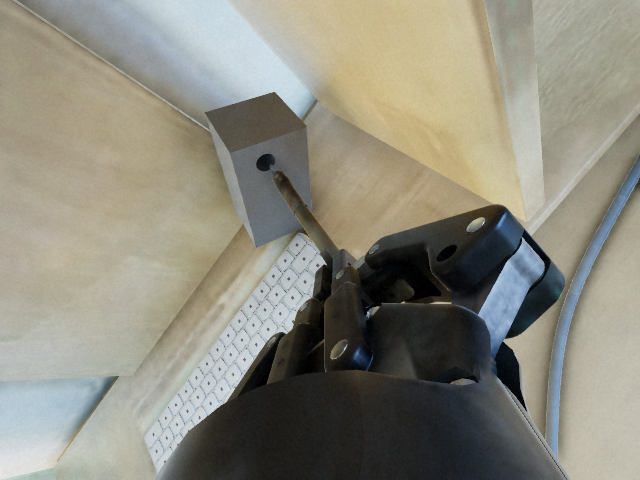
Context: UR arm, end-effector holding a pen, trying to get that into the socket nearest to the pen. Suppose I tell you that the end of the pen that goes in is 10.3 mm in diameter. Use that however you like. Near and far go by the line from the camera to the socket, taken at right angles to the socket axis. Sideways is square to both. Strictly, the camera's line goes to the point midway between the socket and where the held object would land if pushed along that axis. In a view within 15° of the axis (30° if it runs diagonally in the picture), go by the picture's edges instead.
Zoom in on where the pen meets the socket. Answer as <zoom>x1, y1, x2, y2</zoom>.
<zoom>200, 110, 300, 210</zoom>
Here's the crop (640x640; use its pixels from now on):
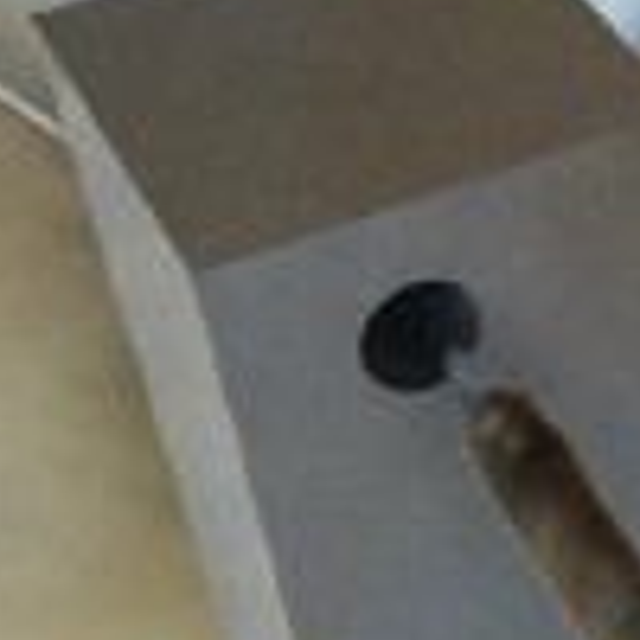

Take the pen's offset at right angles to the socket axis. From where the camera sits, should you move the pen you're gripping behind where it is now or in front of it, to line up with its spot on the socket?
Behind

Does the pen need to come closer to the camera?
No.

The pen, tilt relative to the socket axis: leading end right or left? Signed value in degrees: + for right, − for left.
1
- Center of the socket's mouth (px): (421, 337)
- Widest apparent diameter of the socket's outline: 131 px
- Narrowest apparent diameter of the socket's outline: 102 px
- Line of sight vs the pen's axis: 42°
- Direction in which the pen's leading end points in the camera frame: [-0.47, -0.68, 0.56]
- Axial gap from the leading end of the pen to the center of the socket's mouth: 10 mm
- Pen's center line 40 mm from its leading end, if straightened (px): (614, 580)
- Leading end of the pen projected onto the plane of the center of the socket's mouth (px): (417, 306)
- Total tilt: 1°
